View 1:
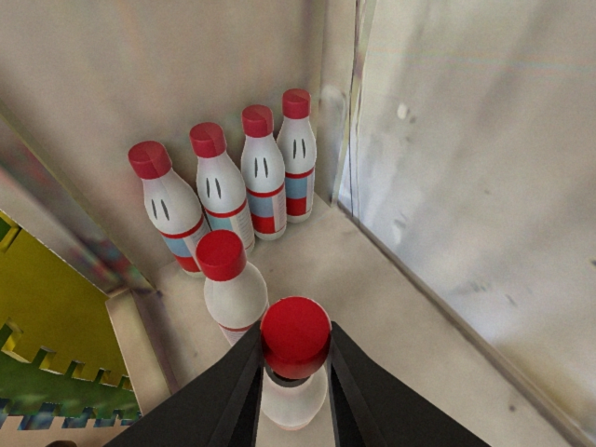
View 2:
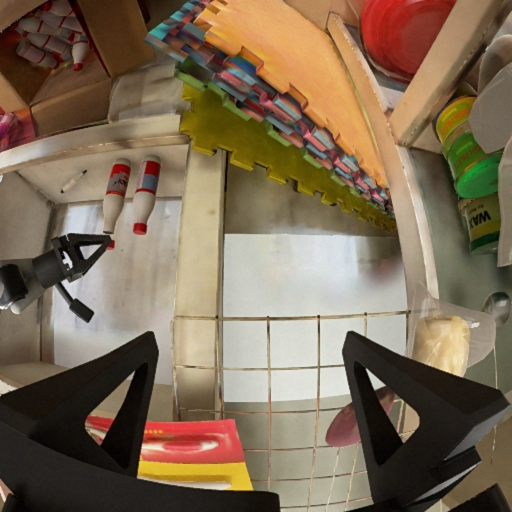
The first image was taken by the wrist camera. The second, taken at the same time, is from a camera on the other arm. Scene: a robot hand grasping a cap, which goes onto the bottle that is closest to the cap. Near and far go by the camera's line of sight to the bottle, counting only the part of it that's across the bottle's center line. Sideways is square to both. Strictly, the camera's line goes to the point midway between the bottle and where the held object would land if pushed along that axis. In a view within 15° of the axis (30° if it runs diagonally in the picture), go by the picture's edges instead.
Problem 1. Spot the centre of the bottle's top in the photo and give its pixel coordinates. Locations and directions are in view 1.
[289, 358]
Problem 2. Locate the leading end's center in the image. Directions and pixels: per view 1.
[295, 342]
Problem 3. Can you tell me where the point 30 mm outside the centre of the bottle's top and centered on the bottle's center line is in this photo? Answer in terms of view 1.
[288, 336]
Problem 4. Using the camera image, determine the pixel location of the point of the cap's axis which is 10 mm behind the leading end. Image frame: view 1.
[295, 331]
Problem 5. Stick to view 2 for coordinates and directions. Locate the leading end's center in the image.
[108, 240]
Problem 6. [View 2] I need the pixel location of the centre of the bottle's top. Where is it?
[108, 232]
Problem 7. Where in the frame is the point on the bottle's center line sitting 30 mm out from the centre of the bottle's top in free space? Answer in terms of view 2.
[105, 248]
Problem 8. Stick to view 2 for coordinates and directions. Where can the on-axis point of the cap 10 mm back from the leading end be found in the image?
[108, 246]
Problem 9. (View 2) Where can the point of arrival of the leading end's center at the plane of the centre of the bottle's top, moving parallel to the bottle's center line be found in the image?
[109, 233]
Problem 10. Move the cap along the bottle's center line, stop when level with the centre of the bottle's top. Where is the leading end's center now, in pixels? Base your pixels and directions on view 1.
[295, 351]
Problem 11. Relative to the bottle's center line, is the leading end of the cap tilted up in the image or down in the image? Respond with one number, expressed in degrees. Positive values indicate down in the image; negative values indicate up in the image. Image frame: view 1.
+6
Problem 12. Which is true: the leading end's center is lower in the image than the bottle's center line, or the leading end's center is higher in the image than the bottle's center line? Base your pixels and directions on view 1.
higher
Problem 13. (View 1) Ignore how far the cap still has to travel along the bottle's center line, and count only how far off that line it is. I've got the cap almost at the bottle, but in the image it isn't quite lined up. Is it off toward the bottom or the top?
top
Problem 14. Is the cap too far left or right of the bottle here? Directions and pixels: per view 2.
right
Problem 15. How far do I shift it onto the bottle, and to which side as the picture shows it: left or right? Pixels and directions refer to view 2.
2 mm to the left
